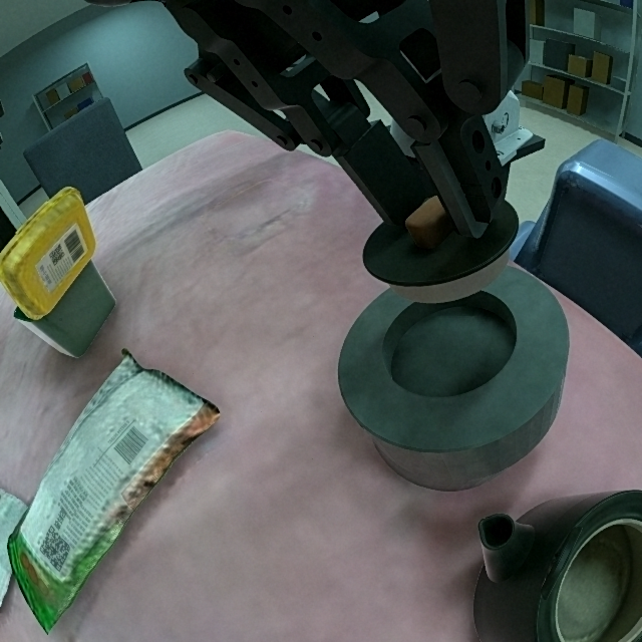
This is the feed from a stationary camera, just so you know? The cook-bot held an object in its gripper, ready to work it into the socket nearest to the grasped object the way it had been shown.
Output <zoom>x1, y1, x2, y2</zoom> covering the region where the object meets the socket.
<zoom>220, 100, 540, 420</zoom>
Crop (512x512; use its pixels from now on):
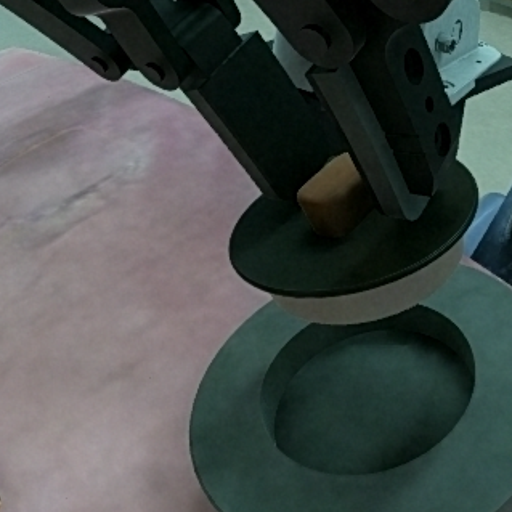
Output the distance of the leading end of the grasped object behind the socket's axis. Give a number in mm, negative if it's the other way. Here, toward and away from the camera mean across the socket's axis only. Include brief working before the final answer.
Leading end at (363, 253), socket at (364, 376)
Gap along the axis ≈ 32.4 mm
Pushed straight in, it lands at (390, 346)
Its miss has a component of 21.8 px away from the viewer
Scale that way ≈ 2.64 px/mm
Offset = 21.8 / 2.64 = 8.3 mm
=> 8.3
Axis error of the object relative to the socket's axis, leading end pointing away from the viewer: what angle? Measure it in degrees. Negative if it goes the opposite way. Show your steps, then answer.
Leading end at (363, 253)
20 mm back along its center line: (339, 182)
If it were straight, that would be at (339, 182)
The difference has a component of 0.5 px away from the viewer
At about 2.07 px/mm, that's 0.5 / 2.07 = 0.2 mm
Its tail end leans asin(0.2 / 20) = 1° that way, so its leading end points toward the viewer
=> -1
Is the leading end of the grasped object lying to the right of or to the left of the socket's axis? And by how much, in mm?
right, 9.4 mm
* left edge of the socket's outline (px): (259, 406)
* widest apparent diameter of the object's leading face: 203 px
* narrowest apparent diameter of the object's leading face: 120 px
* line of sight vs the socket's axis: 43 degrees
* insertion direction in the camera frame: [0.46, 0.67, 0.57]
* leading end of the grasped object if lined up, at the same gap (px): (333, 285)
